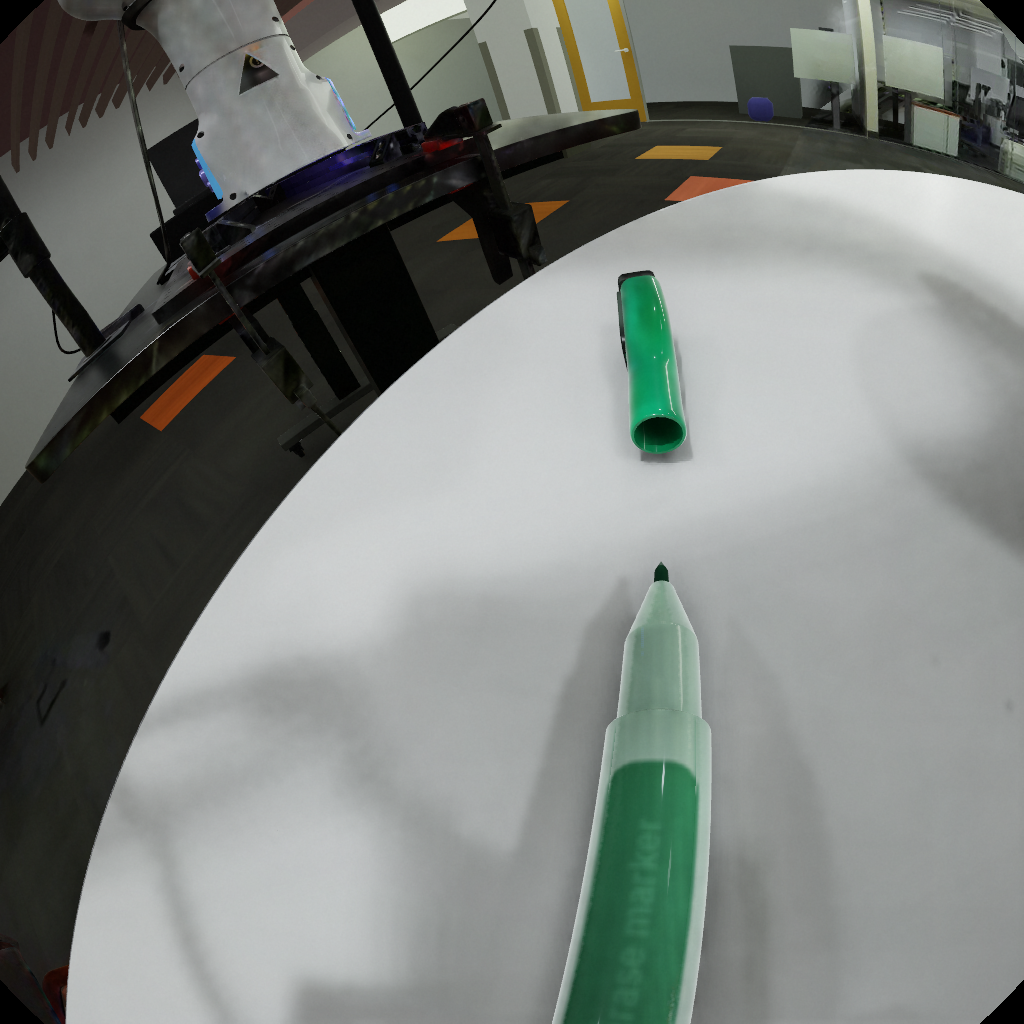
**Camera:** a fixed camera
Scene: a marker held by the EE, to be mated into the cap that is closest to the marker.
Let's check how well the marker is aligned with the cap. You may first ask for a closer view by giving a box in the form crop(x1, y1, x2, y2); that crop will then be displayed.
crop(360, 320, 880, 840)
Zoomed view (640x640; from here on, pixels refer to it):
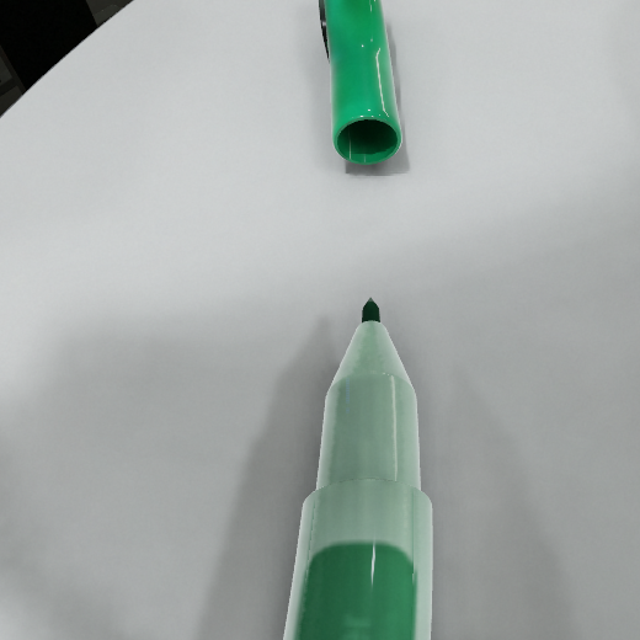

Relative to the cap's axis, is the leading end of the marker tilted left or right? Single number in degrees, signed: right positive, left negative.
1

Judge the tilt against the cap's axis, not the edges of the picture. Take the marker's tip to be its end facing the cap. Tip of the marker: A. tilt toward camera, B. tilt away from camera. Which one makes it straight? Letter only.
A

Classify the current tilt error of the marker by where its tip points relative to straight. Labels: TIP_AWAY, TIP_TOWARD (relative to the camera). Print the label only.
TIP_AWAY

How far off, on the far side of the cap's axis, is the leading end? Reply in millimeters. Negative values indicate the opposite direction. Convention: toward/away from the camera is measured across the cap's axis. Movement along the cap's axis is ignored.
-7.1
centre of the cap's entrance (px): (367,141)
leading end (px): (370,296)
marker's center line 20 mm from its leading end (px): (369,457)
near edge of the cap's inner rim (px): (365,119)
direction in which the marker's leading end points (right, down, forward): [0.22, -0.60, 0.77]
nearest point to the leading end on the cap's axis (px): (380,325)
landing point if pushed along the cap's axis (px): (356,106)
